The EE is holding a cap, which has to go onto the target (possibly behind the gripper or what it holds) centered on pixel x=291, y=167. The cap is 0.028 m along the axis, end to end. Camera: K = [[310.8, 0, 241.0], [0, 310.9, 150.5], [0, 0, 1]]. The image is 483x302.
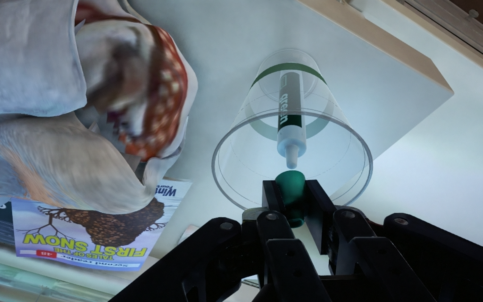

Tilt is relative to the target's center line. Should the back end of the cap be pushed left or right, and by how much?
Left, 4.6°
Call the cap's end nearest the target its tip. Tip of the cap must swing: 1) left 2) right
2
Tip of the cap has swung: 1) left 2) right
1
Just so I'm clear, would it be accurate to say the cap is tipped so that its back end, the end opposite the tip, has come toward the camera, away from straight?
No
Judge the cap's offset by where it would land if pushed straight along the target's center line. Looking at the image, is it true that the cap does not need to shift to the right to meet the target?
No
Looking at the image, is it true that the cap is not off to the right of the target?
Yes
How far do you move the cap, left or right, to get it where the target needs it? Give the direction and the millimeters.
2 mm right
